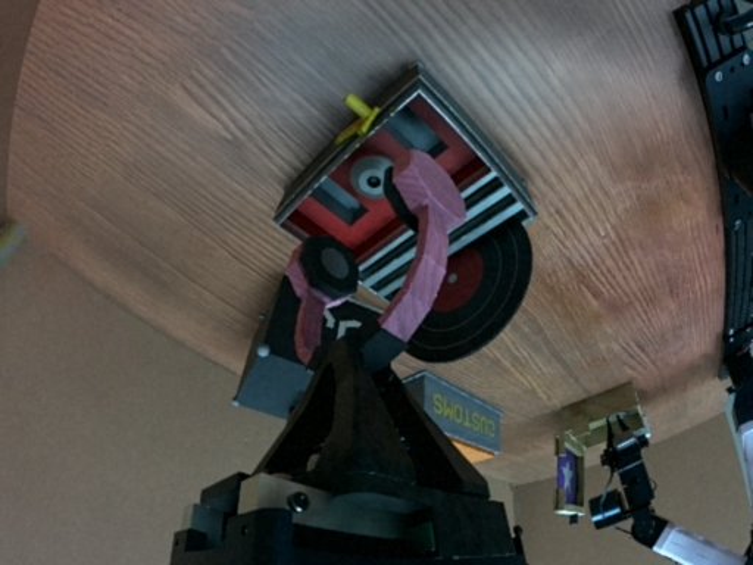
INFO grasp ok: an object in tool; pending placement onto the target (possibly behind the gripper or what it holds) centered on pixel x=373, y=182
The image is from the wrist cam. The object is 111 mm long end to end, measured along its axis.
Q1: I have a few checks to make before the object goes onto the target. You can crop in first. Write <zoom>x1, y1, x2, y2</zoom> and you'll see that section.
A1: <zoom>260, 80, 510, 330</zoom>
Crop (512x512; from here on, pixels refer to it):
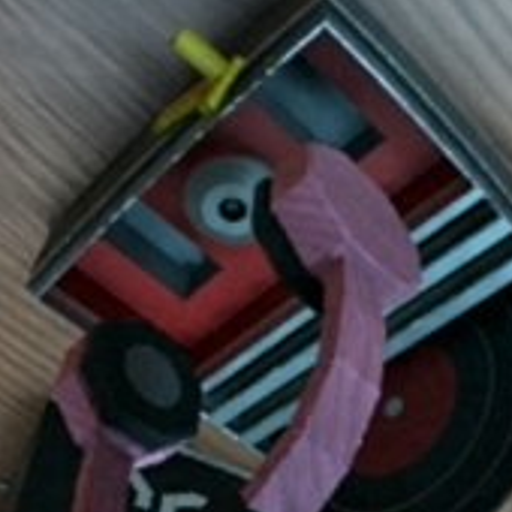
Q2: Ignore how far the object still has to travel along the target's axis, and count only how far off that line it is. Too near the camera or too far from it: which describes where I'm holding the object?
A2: Too near the camera.
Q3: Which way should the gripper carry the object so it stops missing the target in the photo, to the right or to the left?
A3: It should carry it to the left.
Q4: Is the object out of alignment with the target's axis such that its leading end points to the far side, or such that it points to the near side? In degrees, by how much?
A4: near side, 0.4 degrees
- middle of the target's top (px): [232, 210]
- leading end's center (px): [230, 276]
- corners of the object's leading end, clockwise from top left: [99, 345], [339, 146], [388, 196], [146, 378]
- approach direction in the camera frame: [0.07, -0.73, 0.69]
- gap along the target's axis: 46.3 mm
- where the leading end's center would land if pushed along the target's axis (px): [239, 201]
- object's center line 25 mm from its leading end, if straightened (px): [223, 327]
